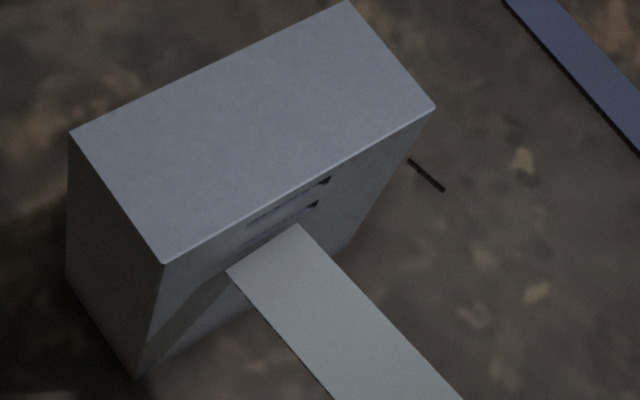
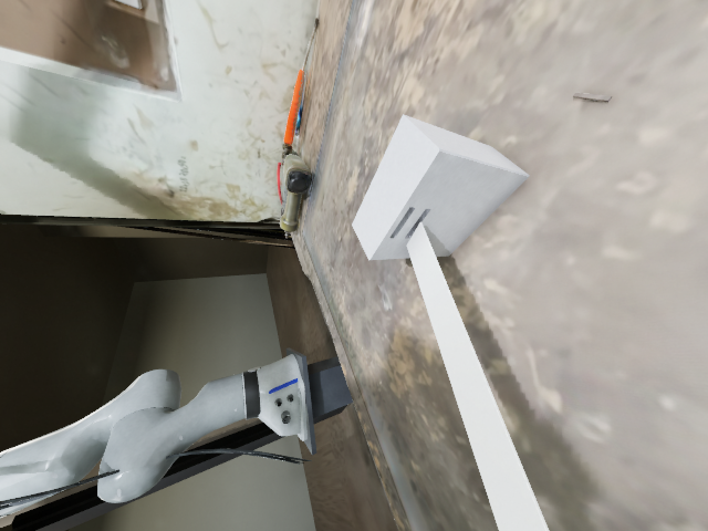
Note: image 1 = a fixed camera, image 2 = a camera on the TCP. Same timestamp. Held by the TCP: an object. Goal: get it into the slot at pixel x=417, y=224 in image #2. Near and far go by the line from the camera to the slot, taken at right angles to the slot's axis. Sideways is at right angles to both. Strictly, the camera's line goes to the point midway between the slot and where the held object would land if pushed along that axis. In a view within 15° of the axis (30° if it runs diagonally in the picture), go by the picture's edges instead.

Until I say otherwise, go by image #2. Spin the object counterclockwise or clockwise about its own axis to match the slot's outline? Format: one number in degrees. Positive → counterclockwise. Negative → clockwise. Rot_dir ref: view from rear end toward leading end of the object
-8

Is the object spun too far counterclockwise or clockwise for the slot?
Counterclockwise

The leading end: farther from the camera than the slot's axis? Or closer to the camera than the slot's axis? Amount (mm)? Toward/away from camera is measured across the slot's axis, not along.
4 mm farther

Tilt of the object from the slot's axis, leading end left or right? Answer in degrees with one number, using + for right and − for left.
10

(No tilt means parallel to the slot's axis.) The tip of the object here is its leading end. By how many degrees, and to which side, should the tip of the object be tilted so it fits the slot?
10° to the left

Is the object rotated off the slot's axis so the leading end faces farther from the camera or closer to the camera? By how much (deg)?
12 degrees farther

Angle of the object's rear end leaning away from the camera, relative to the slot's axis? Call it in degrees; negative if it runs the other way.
-12

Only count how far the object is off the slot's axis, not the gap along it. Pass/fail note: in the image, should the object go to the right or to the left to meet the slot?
To the right
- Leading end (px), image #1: (261, 247)
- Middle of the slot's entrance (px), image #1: (277, 226)
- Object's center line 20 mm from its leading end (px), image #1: (314, 306)
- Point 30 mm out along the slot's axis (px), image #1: (354, 328)
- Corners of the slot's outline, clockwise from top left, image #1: (237, 247), (319, 198), (315, 206), (234, 255)
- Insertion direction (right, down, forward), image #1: [-0.59, -0.77, 0.24]
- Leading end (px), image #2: (413, 234)
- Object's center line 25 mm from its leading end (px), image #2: (424, 265)
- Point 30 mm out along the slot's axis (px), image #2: (443, 262)
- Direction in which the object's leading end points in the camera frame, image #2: [-0.09, -0.78, 0.62]
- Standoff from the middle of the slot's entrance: 2 mm
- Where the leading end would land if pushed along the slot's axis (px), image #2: (412, 231)
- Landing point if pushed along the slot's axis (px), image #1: (255, 239)

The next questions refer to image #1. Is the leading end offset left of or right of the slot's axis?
Left

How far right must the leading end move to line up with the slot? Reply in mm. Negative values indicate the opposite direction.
6

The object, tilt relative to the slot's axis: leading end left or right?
Left
